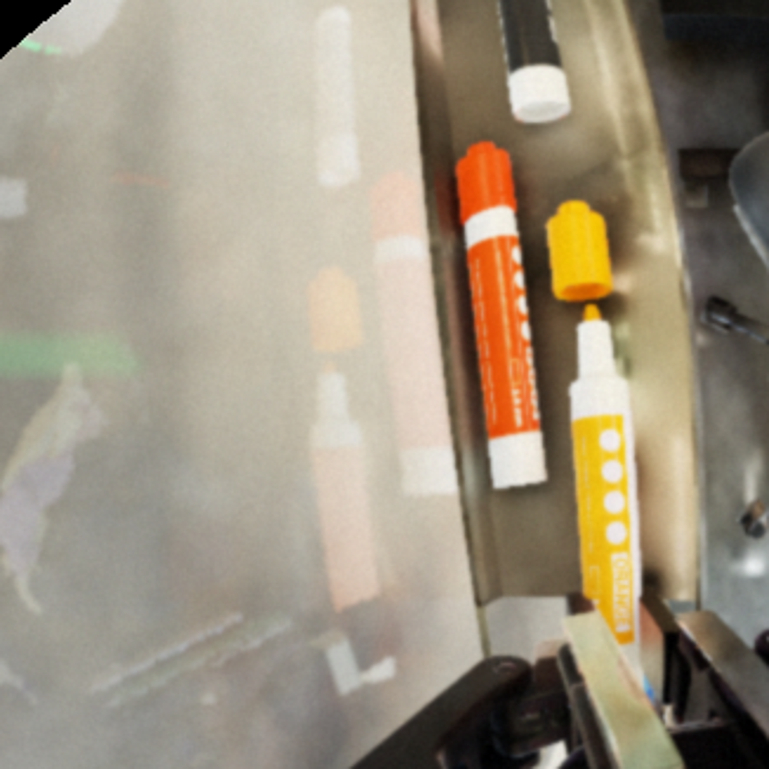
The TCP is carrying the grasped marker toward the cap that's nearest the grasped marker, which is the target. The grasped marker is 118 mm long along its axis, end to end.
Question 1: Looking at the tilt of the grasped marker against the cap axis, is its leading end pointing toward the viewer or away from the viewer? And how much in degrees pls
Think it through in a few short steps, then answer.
If it were straight, the grasped marker would be seen about 73° from end-on
It's seen about 69° from end-on
Its tail end leans 73 - 69 = 4° toward the viewer, so its leading end points away from the viewer
So: 4° away
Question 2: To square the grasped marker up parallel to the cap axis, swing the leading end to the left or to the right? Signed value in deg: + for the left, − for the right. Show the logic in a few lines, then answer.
Leading end at (591, 305)
50 mm back along its center line: (608, 467)
If it were straight, that would be at (608, 467)
The difference has a component of 0.1 px to the right
At about 3.42 px/mm, that's 0.1 / 3.42 = 0.0 mm
Its tail end leans asin(0.0 / 50) = 0° that way
So: 0
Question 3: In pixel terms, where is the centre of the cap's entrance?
(583, 291)
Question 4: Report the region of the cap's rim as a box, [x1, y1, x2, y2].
[560, 284, 606, 298]
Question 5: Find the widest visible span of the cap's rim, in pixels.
46
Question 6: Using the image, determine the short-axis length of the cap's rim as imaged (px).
14
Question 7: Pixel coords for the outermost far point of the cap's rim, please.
(584, 298)
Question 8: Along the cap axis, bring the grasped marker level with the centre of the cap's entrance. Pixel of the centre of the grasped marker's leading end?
(588, 288)
